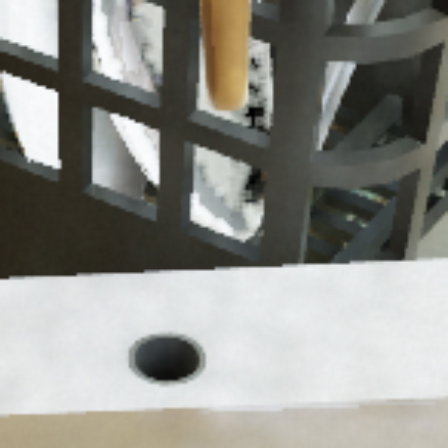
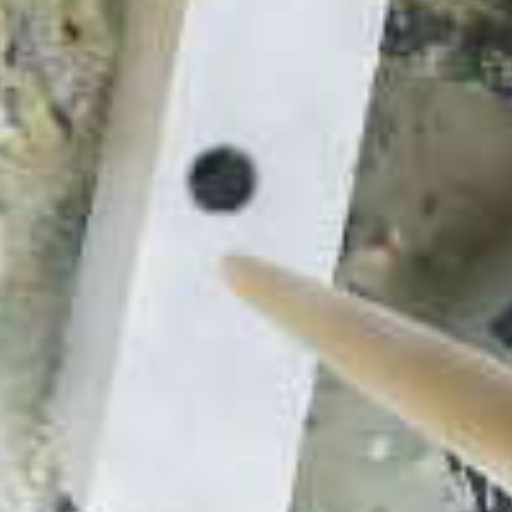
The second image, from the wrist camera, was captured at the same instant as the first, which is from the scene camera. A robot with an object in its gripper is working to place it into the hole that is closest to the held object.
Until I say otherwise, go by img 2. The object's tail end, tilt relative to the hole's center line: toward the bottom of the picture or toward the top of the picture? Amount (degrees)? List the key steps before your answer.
Leading end at [235, 268]
50 mm back along its center line: [355, 340]
If it were straight, that would be at [329, 392]
The difference has a component of 49.9 px toward the top of the picture
At about 13.43 px/mm, that's 49.9 / 13.43 = 3.7 mm
Its tail end leans asin(3.7 / 50) = 4° that way, so its leading end points toward the bottom of the picture
So: Up, 4°

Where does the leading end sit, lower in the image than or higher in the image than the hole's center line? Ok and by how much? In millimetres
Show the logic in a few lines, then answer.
Leading end at [235, 268], hole at [222, 180]
Gap along the axis ≈ 28.2 mm
Pushed straight in, it lands at [193, 214]
Its miss has a component of 32.8 px toward the bottom of the picture
Scale that way ≈ 10.43 px/mm
Offset = 32.8 / 10.43 = 3.1 mm
So: Lower, 3.1 mm

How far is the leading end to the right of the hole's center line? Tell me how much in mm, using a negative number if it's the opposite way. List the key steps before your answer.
Leading end at [235, 268], hole at [222, 180]
Gap along the axis ≈ 28.2 mm
Pushed straight in, it lands at [193, 214]
Its miss has a component of 28.6 px to the left
Scale that way ≈ 10.48 px/mm
Offset = 28.6 / 10.48 = 2.7 mm
So: -2.7

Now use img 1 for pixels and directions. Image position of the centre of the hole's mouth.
[166, 358]

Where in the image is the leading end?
[227, 100]

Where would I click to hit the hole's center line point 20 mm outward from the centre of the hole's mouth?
[175, 173]

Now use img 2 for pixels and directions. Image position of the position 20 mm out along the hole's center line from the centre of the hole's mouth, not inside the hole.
[252, 215]

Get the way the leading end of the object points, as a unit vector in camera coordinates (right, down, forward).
[-0.24, 0.00, 0.97]

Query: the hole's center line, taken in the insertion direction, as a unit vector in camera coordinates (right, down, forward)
[-0.21, -0.08, 0.98]

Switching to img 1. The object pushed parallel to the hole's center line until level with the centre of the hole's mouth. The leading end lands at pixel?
[208, 372]
